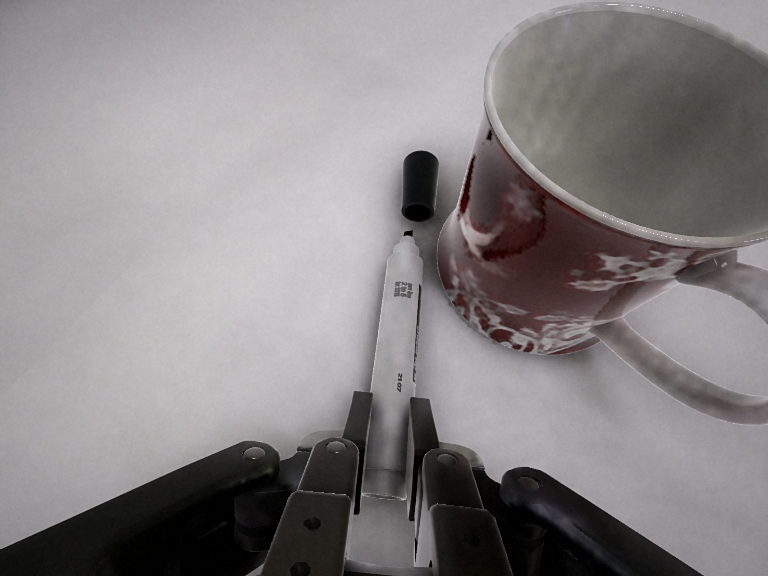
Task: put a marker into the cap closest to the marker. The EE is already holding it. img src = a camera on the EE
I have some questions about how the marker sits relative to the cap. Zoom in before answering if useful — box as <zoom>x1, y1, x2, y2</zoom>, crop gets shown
<zoom>340, 180, 470, 310</zoom>
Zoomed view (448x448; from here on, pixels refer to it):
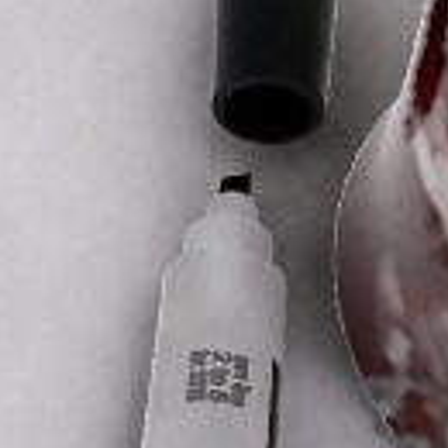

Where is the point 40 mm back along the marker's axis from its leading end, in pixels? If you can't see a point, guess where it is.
(216, 415)

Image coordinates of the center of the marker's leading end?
(239, 176)

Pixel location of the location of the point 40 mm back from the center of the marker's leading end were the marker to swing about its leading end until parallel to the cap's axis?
(215, 434)

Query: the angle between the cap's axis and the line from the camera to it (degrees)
53°

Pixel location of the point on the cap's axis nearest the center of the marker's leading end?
(263, 171)

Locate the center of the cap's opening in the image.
(268, 112)

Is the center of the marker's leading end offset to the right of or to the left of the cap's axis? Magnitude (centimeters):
Left, 0.33 cm

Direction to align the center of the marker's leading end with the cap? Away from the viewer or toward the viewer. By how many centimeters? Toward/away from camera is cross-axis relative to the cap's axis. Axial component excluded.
Toward, 0.16 cm

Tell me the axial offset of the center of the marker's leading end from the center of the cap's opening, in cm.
1.03 cm

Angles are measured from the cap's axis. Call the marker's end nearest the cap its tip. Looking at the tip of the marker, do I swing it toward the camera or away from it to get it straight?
Toward

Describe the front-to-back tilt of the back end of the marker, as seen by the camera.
Leaning toward the camera

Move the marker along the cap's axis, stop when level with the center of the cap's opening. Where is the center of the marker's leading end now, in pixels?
(244, 117)

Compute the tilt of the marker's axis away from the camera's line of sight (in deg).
48°
